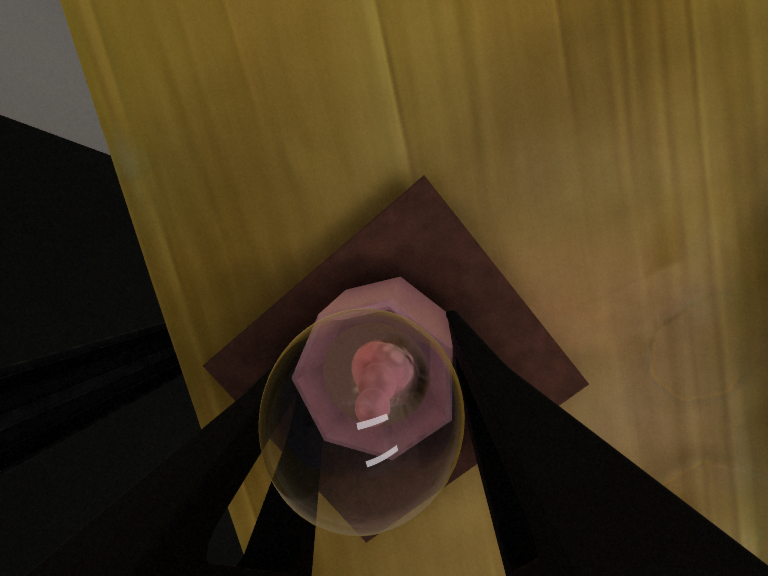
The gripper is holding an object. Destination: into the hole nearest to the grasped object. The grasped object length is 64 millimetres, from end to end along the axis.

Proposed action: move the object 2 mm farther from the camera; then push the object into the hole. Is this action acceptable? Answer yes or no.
No. Tilt the object's tail end 5° right, pivoting on its leading end. Then make that move, and slide it straight in.

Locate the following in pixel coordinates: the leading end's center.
(387, 338)

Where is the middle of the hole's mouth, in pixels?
(385, 342)

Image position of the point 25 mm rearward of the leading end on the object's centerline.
(377, 364)

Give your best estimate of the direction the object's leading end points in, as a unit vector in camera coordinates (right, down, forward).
[0.12, -0.11, 0.99]

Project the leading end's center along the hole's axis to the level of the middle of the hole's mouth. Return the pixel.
(387, 336)
